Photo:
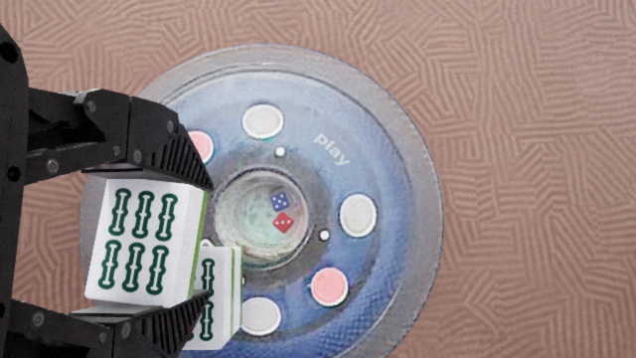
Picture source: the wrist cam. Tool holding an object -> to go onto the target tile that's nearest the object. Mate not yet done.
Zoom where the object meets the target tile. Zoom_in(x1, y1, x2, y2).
zoom_in(0, 48, 310, 358)
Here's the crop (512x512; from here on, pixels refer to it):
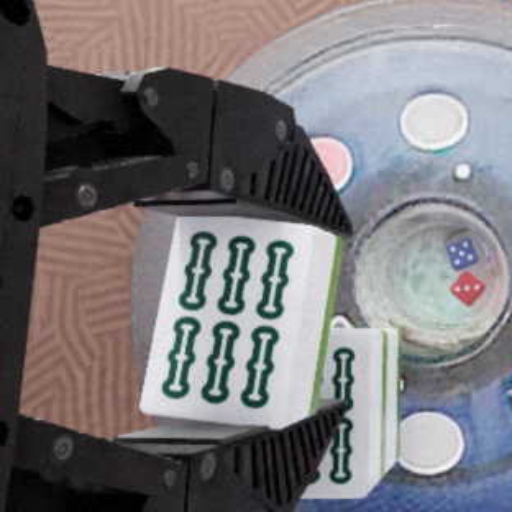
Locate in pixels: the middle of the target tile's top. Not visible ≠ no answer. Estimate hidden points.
[310, 414]
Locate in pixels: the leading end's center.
[269, 317]
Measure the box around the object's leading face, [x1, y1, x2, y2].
[189, 223, 345, 416]
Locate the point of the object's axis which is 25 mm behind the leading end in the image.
[228, 317]
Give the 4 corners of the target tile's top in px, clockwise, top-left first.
[256, 332], [371, 331], [366, 500], [247, 500]
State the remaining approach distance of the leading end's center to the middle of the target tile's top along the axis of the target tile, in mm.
21 mm
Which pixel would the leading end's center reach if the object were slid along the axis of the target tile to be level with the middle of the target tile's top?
[295, 316]
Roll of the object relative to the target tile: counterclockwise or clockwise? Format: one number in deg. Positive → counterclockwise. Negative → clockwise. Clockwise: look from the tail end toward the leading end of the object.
-7
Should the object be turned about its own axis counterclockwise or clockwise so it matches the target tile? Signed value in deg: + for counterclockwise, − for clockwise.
+7
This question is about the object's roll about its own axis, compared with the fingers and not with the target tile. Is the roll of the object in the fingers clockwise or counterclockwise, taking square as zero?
Clockwise
